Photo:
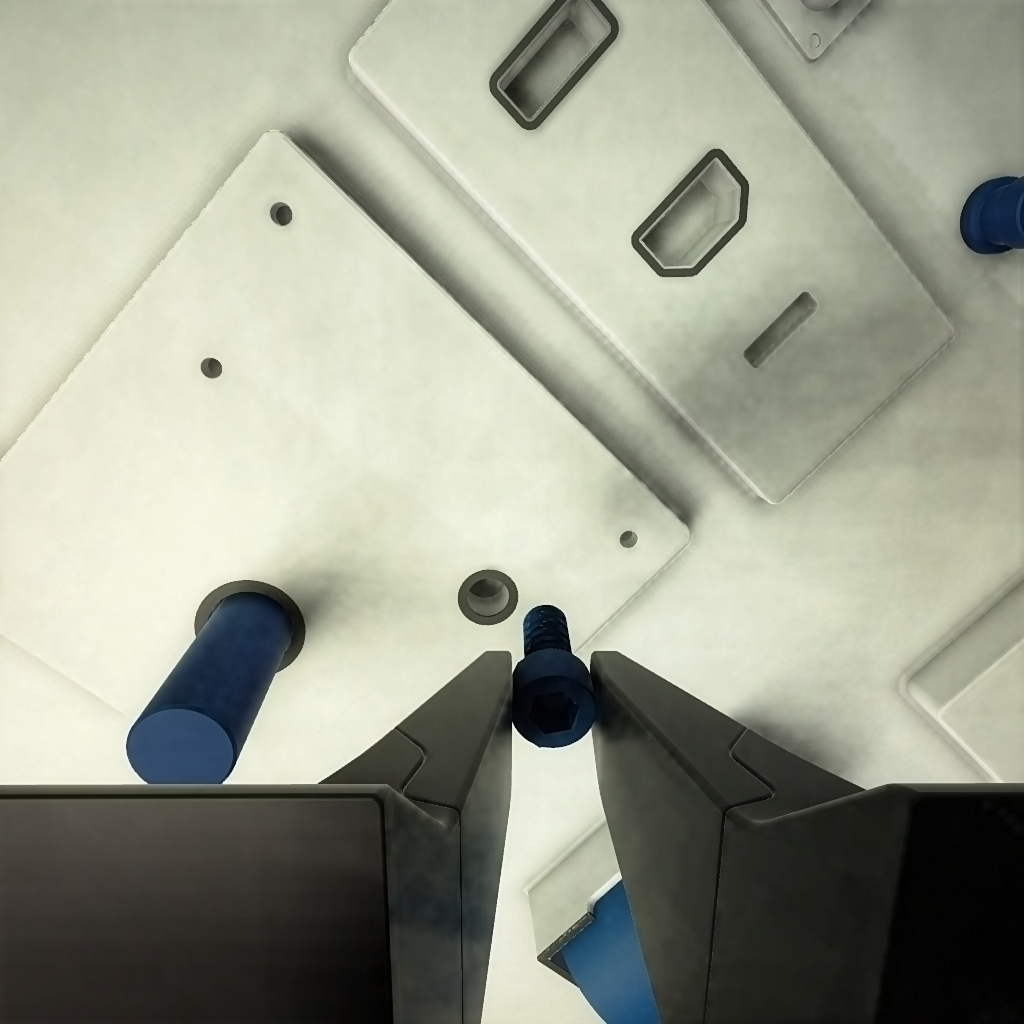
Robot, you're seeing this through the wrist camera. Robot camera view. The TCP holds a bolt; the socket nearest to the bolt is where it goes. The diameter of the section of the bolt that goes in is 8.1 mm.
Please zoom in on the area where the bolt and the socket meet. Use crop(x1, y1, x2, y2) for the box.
crop(410, 470, 650, 710)
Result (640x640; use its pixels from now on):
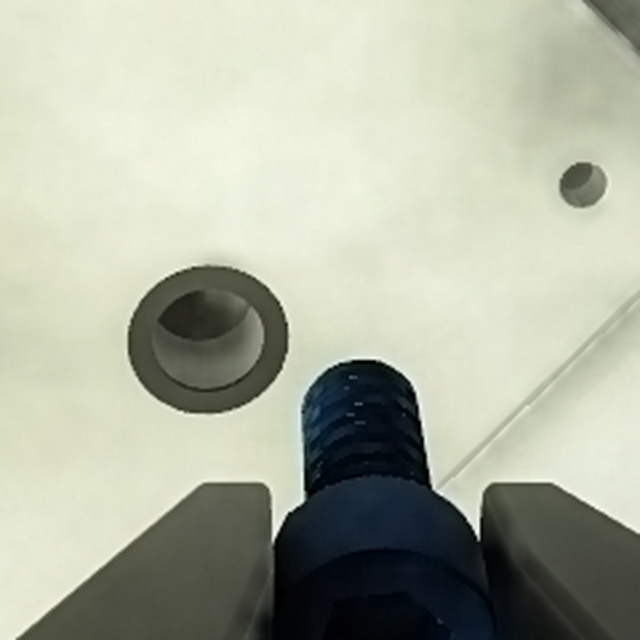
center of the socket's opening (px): (208, 341)
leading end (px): (359, 408)
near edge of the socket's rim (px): (196, 290)
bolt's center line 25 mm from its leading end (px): (379, 613)
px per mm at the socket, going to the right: 12.7
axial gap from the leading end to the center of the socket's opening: 0.0186 m
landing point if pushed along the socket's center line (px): (326, 302)
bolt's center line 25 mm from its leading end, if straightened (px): (421, 605)
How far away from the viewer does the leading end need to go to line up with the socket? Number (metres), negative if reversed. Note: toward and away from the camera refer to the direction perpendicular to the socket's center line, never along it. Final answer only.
0.0009
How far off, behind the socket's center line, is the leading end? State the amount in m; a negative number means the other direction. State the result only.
-0.0009
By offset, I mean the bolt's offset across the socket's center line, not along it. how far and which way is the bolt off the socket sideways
9.7 mm right
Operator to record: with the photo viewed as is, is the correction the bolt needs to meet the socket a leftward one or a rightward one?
Leftward
